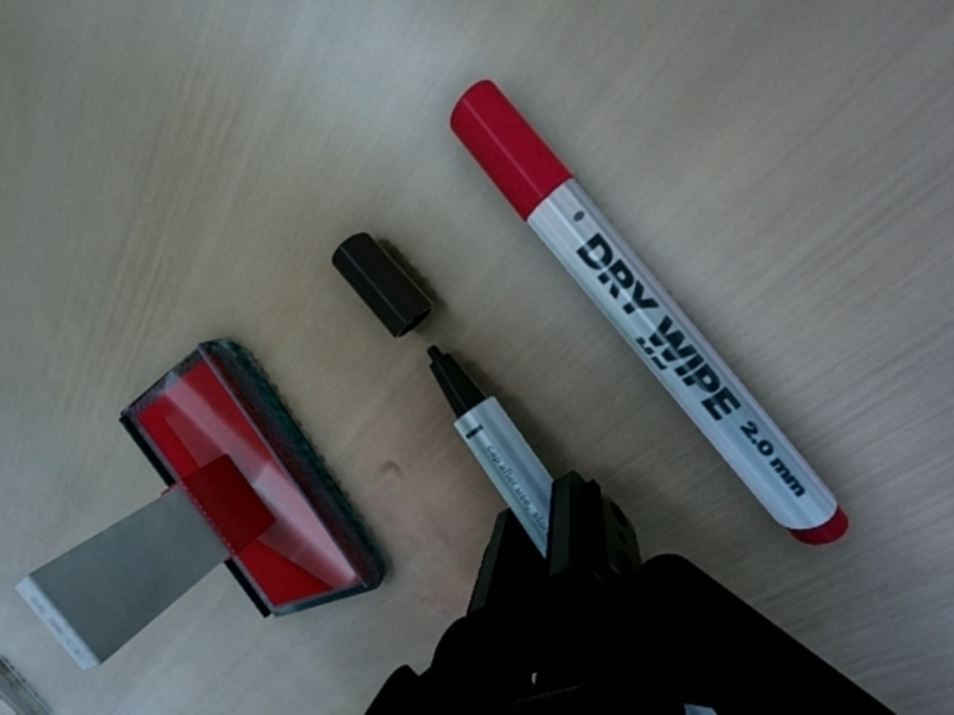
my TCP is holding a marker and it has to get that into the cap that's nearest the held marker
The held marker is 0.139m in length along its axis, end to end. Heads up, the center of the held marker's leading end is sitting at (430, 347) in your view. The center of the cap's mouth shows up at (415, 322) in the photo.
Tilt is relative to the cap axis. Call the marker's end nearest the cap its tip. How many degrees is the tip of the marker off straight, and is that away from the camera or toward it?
11°, away from the camera
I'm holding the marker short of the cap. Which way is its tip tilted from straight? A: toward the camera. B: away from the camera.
B
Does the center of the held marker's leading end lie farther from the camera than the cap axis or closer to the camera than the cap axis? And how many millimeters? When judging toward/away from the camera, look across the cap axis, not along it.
Hard to tell from this view: probably between 9.0 mm closer and 5.0 mm farther. A closer look or another angle would help.
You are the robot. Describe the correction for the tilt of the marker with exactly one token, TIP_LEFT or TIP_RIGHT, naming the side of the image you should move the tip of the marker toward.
TIP_LEFT
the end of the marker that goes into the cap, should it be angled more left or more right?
left
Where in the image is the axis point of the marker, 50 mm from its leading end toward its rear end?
(520, 477)
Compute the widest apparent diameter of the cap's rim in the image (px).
44 px
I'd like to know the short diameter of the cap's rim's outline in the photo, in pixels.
7 px
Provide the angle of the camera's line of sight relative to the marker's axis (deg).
74 deg
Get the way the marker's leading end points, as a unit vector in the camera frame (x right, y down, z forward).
[-0.57, -0.80, 0.18]
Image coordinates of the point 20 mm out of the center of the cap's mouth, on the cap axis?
(456, 368)
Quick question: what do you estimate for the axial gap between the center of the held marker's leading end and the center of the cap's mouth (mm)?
9.3 mm
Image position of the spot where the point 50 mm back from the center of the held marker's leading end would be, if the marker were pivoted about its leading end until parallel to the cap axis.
(529, 460)
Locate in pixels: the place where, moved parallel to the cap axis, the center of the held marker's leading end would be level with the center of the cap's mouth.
(412, 326)
